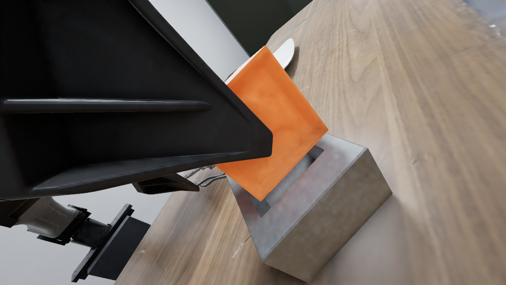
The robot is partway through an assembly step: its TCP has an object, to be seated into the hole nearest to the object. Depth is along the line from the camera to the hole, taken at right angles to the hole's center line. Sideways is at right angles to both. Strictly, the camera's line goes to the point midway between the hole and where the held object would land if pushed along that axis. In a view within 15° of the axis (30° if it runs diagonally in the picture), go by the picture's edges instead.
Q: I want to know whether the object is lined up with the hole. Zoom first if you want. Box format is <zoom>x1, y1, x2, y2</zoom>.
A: <zoom>190, 35, 440, 285</zoom>
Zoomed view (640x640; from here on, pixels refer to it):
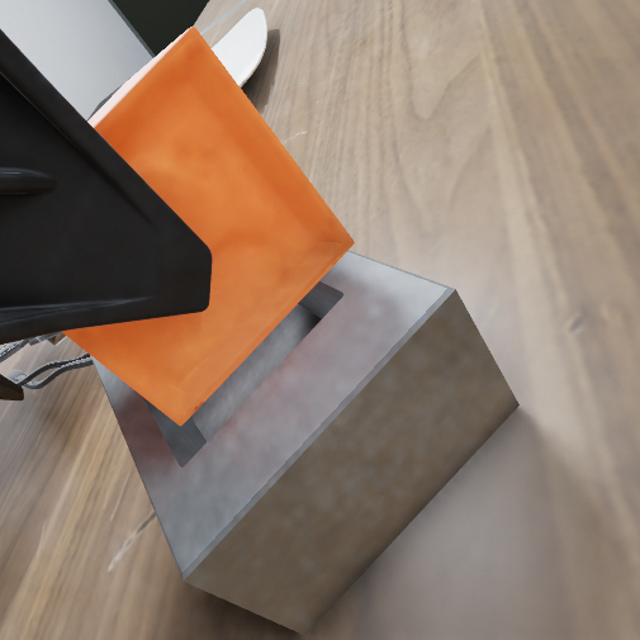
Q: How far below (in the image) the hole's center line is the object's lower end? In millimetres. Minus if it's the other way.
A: -8.0
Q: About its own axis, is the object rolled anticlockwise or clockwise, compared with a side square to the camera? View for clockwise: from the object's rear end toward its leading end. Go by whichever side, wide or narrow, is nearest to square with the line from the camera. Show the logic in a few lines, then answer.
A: Across its leading end, its midline runs from [148, 370] to [287, 225]
Square to the camera, that would run from [147, 366] to [291, 226]
So it's rolled about 5° anticlockwise
So: Anticlockwise
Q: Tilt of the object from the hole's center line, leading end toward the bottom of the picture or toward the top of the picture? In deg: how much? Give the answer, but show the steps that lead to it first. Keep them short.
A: Leading end at [218, 297]
10 mm back along its center line: [194, 273]
If it were straight, that would be at [195, 275]
The difference has a component of 0.4 px toward the top of the picture
At about 3.88 px/mm, that's 0.4 / 3.88 = 0.1 mm
Its rear end leans asin(0.1 / 10) = 1° that way, so its leading end points toward the bottom of the picture
So: 1 degree down
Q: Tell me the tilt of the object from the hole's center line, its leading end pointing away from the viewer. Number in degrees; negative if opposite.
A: -6
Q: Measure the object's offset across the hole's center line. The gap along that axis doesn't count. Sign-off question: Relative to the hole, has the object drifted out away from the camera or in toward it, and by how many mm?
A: In toward the camera, 3.9 mm
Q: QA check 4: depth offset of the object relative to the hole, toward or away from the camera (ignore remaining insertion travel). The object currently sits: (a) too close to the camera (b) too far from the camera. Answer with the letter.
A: a
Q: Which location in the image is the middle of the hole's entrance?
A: [210, 330]
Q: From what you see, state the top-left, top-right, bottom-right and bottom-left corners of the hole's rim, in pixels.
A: [229, 237], [345, 293], [181, 469], [119, 354]
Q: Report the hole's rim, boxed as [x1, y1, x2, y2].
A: [119, 237, 345, 469]
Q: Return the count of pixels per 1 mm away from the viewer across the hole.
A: 2.2
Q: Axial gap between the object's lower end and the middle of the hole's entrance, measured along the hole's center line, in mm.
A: 8.6 mm
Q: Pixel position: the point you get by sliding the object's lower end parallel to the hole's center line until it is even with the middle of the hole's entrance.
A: [236, 315]
